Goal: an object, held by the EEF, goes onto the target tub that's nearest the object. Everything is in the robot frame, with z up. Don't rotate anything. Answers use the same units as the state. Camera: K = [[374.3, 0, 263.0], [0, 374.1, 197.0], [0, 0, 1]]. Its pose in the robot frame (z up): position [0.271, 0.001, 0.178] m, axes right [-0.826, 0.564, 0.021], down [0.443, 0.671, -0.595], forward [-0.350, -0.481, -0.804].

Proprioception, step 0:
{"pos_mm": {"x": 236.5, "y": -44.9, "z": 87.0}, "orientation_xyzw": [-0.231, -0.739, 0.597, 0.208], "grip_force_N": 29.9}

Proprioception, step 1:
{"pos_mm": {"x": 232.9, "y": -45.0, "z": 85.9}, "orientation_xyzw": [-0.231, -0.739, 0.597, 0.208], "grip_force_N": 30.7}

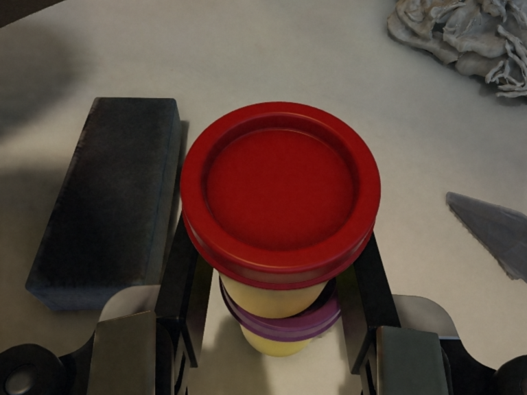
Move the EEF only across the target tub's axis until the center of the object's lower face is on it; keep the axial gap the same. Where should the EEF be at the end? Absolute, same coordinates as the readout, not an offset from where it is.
{"x": 227.5, "y": -44.4, "z": 85.9}
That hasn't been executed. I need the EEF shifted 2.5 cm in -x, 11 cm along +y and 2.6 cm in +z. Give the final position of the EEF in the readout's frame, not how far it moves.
{"x": 207.9, "y": 65.0, "z": 111.9}
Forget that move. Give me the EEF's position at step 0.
{"x": 236.5, "y": -44.9, "z": 87.0}
